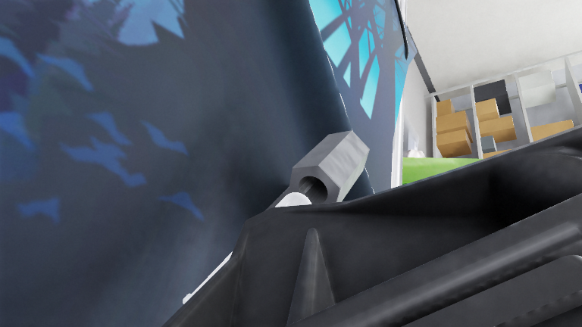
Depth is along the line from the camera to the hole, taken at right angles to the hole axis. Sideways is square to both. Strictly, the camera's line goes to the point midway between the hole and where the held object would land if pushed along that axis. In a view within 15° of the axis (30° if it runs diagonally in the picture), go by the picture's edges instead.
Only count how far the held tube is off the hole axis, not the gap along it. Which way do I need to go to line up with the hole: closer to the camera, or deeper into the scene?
Deeper into the scene.
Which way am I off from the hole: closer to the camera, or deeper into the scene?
Closer to the camera.
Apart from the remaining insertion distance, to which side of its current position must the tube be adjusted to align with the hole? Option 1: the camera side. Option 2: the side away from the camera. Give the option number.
2
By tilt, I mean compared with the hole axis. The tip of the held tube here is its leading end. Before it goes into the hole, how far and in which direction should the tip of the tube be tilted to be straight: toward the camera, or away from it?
15.0° away from the camera
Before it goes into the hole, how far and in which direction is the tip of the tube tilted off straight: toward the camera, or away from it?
15.0° toward the camera
